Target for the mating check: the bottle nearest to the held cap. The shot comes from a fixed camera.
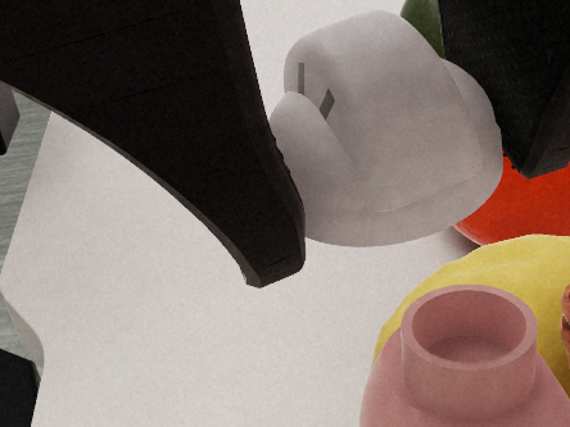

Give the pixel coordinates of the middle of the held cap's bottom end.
[386, 178]
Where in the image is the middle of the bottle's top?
[468, 324]
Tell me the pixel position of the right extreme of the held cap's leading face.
[503, 164]
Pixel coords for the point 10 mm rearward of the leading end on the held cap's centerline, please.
[372, 106]
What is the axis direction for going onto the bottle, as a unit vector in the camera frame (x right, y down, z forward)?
[0.06, 0.80, 0.60]
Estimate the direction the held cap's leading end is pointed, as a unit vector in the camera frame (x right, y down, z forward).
[0.16, 0.74, 0.65]
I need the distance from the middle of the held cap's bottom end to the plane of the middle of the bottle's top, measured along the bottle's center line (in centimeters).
2.53
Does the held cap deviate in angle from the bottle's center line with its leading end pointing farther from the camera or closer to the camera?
farther
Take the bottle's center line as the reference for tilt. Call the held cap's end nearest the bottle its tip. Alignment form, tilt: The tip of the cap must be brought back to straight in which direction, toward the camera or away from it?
The tip must be brought back 4° toward the camera.
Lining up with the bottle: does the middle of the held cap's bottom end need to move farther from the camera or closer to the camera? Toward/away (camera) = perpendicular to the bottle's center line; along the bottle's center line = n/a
farther
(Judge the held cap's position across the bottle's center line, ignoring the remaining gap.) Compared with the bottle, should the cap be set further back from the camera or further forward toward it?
Further back
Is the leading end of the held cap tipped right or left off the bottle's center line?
right
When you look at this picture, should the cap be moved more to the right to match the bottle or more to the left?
right
